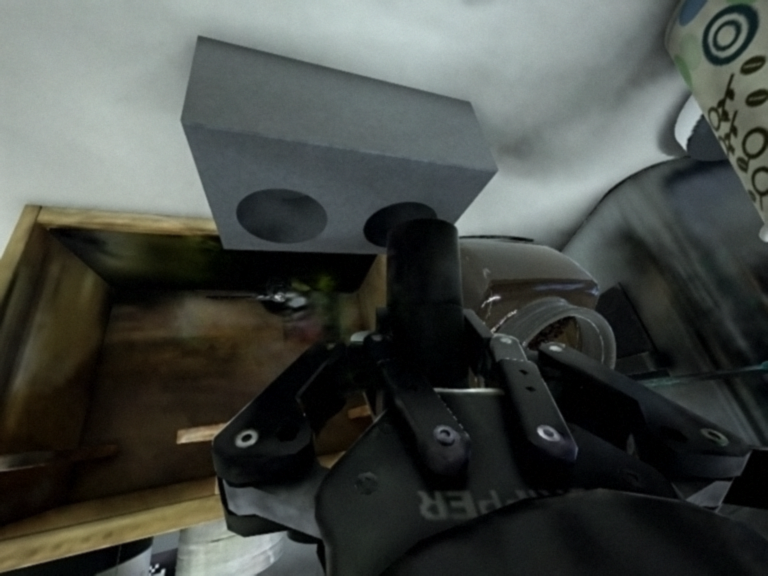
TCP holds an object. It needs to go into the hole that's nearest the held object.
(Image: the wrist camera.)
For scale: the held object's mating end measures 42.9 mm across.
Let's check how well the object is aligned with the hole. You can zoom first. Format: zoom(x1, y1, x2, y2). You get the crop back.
zoom(220, 170, 530, 480)
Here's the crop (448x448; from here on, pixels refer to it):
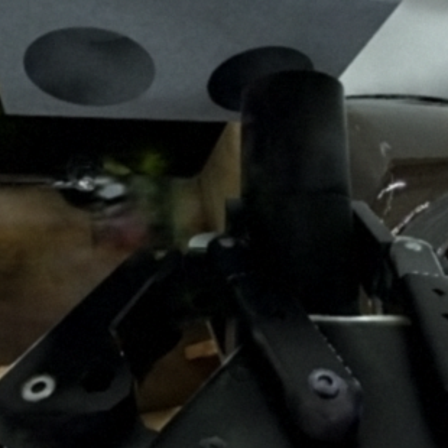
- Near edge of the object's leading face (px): (287, 69)
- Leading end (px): (291, 94)
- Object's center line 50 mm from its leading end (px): (295, 212)
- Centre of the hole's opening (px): (260, 83)
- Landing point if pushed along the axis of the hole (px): (288, 78)
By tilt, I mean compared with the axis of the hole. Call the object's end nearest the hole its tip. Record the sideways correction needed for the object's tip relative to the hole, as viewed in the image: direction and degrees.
Left, 10°
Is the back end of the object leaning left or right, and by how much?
Left, 10°
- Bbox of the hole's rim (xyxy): [207, 46, 314, 112]
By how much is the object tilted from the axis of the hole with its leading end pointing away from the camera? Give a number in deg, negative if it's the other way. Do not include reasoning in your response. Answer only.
-7
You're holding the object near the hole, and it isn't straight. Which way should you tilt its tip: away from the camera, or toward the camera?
away
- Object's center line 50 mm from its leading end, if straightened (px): (318, 205)
